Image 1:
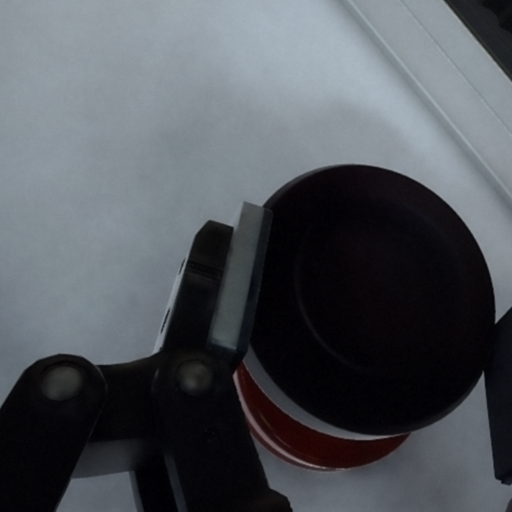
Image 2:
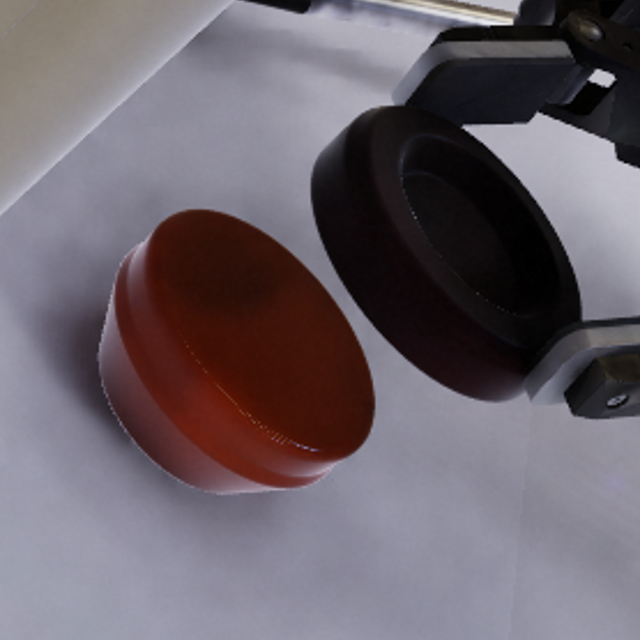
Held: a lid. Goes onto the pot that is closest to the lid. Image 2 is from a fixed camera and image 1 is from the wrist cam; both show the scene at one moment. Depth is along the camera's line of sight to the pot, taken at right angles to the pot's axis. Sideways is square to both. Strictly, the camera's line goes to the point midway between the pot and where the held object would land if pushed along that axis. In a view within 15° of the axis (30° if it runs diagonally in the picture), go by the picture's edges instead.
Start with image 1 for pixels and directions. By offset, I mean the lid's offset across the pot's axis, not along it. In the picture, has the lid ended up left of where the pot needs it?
Yes

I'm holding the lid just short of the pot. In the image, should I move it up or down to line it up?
down
